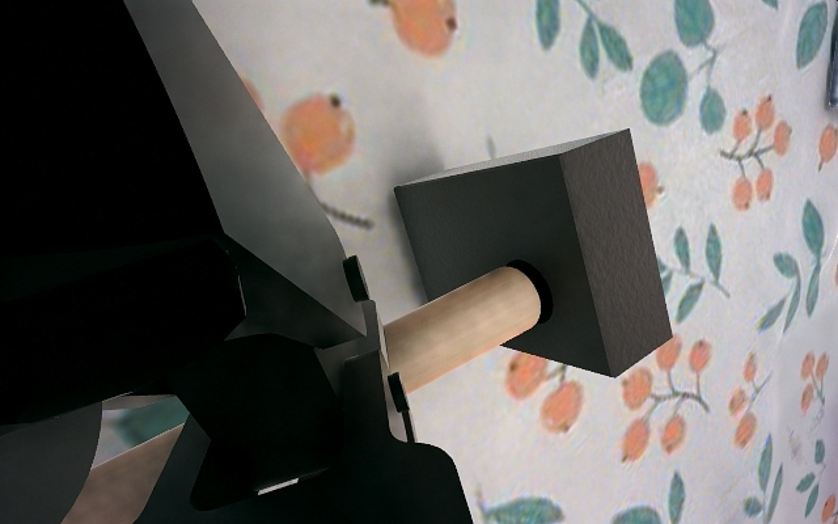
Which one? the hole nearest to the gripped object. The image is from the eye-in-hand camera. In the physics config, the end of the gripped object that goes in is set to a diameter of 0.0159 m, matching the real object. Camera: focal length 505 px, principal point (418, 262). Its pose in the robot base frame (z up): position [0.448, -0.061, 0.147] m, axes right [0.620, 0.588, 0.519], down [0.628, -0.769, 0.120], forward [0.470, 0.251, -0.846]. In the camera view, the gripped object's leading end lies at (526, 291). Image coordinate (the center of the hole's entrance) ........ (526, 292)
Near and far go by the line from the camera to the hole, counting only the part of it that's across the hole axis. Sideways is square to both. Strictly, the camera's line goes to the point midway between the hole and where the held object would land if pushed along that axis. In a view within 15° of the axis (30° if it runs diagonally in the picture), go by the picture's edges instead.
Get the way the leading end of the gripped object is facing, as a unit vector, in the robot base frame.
[0.47, 0.88, 0.07]
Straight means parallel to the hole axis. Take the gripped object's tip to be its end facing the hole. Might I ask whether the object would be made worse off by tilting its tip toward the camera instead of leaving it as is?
Yes
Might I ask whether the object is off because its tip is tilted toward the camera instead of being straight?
Yes
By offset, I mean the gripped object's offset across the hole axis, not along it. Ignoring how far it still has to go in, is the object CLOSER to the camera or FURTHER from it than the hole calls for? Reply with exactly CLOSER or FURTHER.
CLOSER
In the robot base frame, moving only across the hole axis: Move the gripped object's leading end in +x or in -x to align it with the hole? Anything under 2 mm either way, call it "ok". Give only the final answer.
ok
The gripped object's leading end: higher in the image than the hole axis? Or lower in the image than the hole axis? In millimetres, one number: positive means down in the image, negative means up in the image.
-0.2
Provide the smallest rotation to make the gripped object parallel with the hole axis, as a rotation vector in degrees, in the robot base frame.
[-3, 2, -2]
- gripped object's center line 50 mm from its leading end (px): (338, 389)
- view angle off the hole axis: 54°
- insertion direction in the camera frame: [0.82, -0.35, 0.45]
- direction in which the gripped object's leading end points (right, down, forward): [0.85, -0.37, 0.38]
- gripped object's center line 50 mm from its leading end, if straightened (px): (342, 388)
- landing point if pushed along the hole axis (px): (533, 287)
